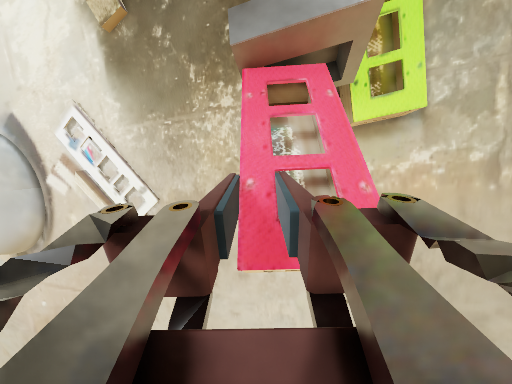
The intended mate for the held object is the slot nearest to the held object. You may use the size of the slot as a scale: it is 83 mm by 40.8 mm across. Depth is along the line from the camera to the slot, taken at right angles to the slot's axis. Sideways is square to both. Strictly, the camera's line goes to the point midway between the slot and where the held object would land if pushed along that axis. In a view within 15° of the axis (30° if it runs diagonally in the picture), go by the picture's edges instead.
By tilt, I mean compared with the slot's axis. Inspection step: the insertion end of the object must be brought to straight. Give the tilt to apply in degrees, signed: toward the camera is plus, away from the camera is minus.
12.5°

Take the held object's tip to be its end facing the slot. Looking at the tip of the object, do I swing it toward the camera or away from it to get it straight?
Toward

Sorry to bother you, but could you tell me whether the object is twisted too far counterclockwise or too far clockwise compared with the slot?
Clockwise

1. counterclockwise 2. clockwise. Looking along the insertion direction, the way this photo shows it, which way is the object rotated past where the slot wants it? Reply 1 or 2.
2

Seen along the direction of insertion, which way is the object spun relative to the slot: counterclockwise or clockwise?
It's spun clockwise.

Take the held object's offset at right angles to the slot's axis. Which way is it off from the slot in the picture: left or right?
Left
